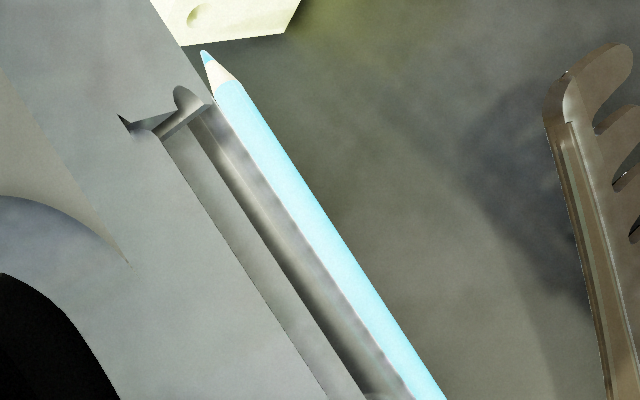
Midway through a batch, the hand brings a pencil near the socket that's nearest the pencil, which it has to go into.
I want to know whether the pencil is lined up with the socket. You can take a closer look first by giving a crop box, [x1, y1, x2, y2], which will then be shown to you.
[150, 0, 350, 200]
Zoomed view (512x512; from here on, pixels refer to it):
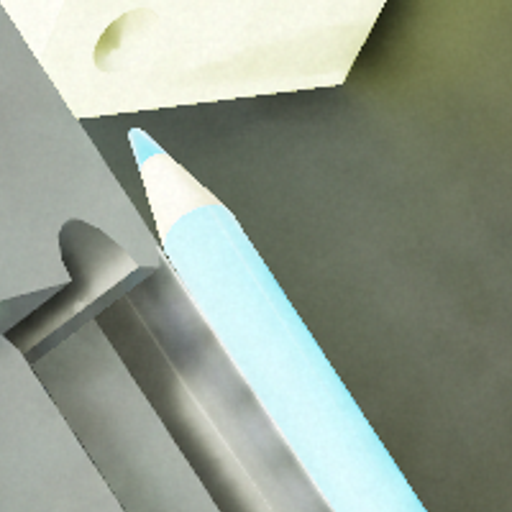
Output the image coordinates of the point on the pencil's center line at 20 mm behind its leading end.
(224, 273)
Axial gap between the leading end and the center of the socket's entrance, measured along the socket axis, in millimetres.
6 mm
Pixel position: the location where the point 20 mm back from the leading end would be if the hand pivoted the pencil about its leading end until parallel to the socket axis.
(260, 271)
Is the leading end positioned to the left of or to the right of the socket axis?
left
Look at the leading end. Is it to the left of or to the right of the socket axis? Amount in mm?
5 mm left
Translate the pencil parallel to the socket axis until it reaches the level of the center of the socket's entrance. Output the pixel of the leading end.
(98, 91)
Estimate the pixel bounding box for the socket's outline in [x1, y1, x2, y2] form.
[92, 7, 159, 73]
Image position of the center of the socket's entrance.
(126, 40)
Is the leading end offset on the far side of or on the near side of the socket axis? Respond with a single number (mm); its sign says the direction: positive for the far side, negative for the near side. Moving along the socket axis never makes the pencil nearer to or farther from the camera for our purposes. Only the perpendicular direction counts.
3
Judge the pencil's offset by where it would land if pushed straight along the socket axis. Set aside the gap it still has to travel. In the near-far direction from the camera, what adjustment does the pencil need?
Move it nearer the camera.
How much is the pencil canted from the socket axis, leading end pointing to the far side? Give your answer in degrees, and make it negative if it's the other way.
11
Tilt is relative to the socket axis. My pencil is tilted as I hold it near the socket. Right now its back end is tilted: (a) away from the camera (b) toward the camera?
b
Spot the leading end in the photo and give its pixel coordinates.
(133, 131)
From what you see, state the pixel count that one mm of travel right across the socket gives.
10.5
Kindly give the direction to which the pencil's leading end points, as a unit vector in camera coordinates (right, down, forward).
[-0.49, -0.74, 0.46]
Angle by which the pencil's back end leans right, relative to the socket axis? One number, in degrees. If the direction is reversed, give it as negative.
-7
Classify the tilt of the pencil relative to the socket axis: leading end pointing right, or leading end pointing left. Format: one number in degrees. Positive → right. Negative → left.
7
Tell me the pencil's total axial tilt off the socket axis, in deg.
13
